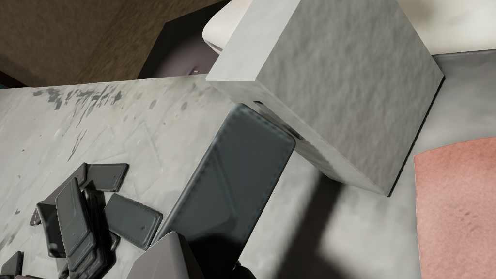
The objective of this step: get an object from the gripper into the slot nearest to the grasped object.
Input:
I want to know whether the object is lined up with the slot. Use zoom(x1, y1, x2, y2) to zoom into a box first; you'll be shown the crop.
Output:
zoom(140, 20, 380, 260)
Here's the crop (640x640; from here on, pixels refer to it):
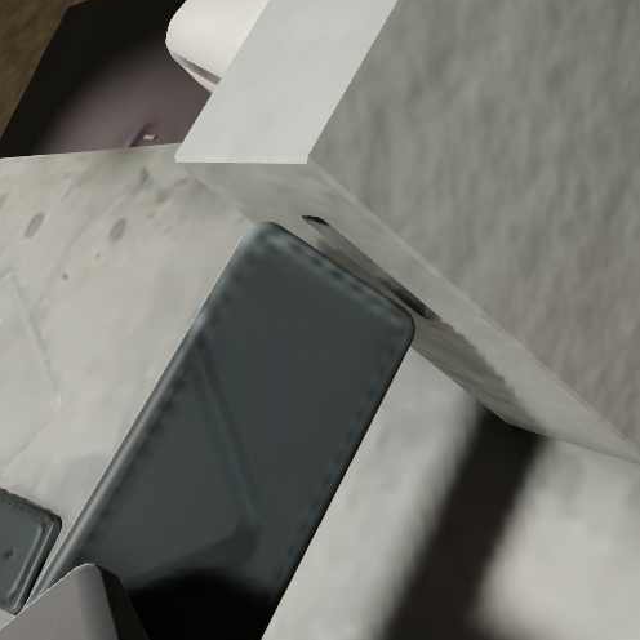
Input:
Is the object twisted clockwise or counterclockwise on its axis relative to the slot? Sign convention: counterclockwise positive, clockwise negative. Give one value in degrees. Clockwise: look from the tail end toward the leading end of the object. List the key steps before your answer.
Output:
Across its leading end, its midline runs from [259, 213] to [417, 319]
Matched to the slot, that would run from [275, 209] to [398, 320]
So it's rolled about 21° counterclockwise
Answer: 21
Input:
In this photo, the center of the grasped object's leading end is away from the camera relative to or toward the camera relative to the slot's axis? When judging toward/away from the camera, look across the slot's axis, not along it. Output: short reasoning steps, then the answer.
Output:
Leading end at [340, 267], slot at [375, 271]
Gap along the axis ≈ 2.8 mm
Pushed straight in, it lands at [352, 246]
Its miss has a component of 10.5 px toward the camera
Scale that way ≈ 2.41 px/mm
Offset = 10.5 / 2.41 = 4.4 mm
Answer: Toward
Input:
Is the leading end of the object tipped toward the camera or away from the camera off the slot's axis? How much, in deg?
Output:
Away, 5°
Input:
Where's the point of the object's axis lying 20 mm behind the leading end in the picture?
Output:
[253, 425]
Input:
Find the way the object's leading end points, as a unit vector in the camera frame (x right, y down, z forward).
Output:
[0.47, -0.84, 0.27]
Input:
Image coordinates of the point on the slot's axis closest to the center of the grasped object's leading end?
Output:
[364, 291]
